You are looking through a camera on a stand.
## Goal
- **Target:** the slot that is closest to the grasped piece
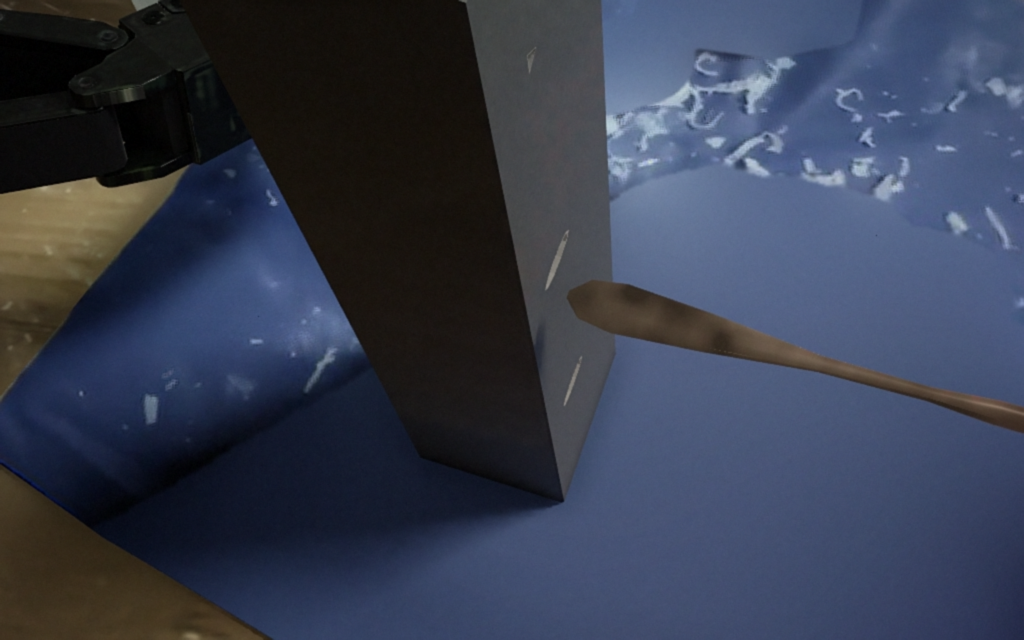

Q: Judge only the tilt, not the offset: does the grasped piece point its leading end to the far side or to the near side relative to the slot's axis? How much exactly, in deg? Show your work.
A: If it were straight, the grasped piece would be seen about 79° from end-on
It's seen about 78° from end-on
Its back end leans 79 - 78 = 1° to the near side, so its leading end points to the far side
=> 1° to the far side
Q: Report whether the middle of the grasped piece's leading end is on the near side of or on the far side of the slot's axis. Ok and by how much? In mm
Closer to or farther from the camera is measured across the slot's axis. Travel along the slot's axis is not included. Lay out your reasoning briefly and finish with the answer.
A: Leading end at (568, 294), slot at (557, 259)
Gap along the axis ≈ 4.6 mm
Pushed straight in, it lands at (542, 287)
Its miss has a component of 7.5 px to the near side
Scale that way ≈ 1.27 px/mm
Offset = 7.5 / 1.27 = 5.9 mm
=> 5.9 mm to the near side
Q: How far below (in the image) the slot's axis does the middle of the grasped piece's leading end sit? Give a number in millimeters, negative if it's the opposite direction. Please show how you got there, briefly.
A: Leading end at (568, 294), slot at (557, 259)
Gap along the axis ≈ 4.6 mm
Pushed straight in, it lands at (542, 287)
Its miss has a component of 30.3 px toward the bottom of the picture
Scale that way ≈ 5.85 px/mm
Offset = 30.3 / 5.85 = 5.2 mm
=> +5.2
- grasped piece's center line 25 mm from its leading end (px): (713, 334)
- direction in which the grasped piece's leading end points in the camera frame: [-0.93, -0.26, 0.25]
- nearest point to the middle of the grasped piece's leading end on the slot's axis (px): (582, 266)
